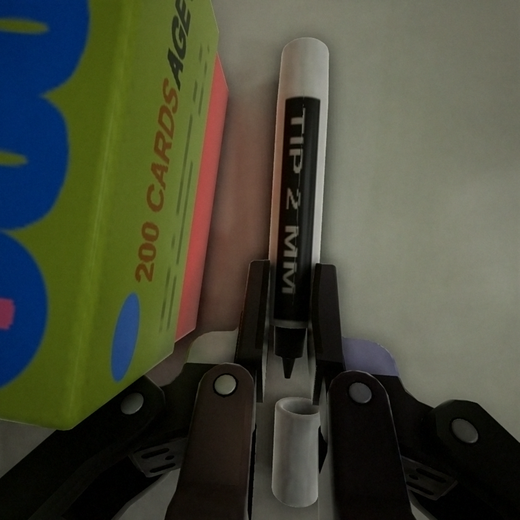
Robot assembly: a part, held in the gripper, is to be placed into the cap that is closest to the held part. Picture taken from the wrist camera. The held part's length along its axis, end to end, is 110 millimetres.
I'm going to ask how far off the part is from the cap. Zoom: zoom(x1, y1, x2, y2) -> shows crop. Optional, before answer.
zoom(200, 240, 410, 450)
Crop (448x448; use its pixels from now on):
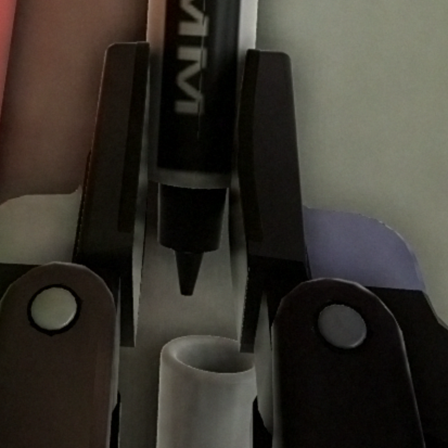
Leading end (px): (186, 293)
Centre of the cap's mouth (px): (214, 353)
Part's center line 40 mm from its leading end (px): (200, 39)
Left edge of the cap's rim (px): (174, 348)
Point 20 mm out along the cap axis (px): (223, 223)
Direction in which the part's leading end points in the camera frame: [-0.05, 1.00, 0.00]
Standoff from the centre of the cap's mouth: 8 mm
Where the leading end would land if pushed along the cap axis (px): (183, 346)
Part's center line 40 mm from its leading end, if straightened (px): (204, 40)
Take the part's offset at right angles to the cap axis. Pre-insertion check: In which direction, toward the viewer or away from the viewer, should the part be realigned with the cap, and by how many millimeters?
Toward the viewer, 1 mm
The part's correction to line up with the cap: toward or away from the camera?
Toward
